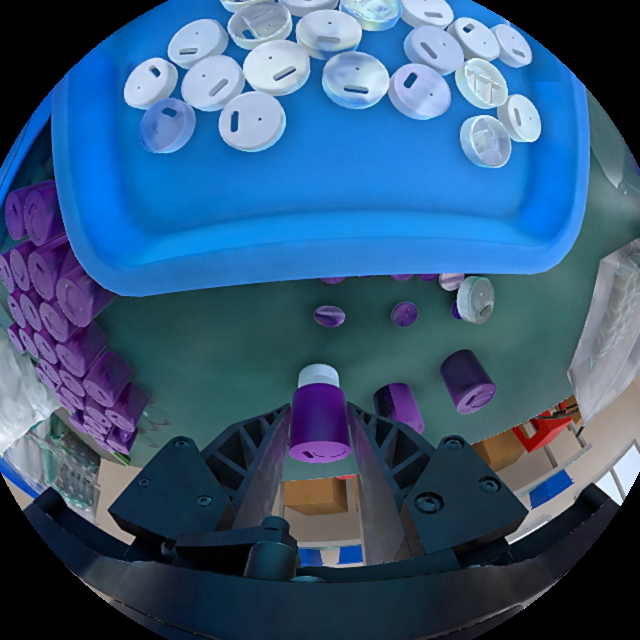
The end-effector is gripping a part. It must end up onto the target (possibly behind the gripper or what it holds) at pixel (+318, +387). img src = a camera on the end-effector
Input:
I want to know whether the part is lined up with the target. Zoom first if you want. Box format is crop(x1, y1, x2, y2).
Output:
crop(240, 340, 370, 470)
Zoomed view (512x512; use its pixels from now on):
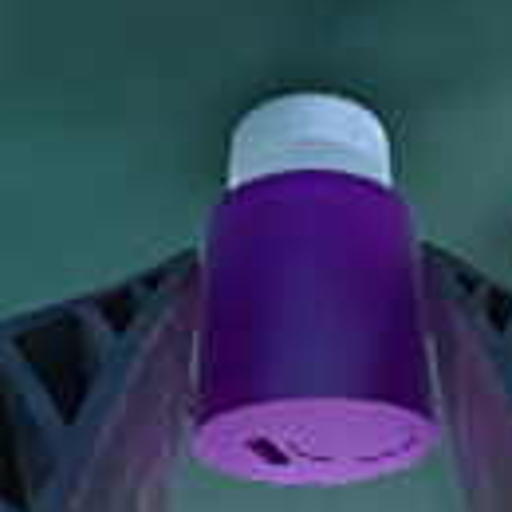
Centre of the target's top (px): (310, 188)
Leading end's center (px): (309, 231)
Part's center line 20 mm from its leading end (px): (313, 368)
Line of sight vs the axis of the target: 49°
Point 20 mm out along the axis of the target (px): (314, 304)
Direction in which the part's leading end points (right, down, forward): [-0.03, -0.61, 0.79]

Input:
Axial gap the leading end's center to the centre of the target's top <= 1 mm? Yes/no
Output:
No
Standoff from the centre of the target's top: 11.8 mm
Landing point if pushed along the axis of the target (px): (307, 164)

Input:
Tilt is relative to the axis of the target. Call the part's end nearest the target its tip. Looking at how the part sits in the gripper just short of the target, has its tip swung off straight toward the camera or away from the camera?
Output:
Its tip has swung 4° toward the camera.

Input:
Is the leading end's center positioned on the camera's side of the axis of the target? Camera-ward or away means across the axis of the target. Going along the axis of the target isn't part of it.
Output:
Yes
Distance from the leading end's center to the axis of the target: 5.2 mm
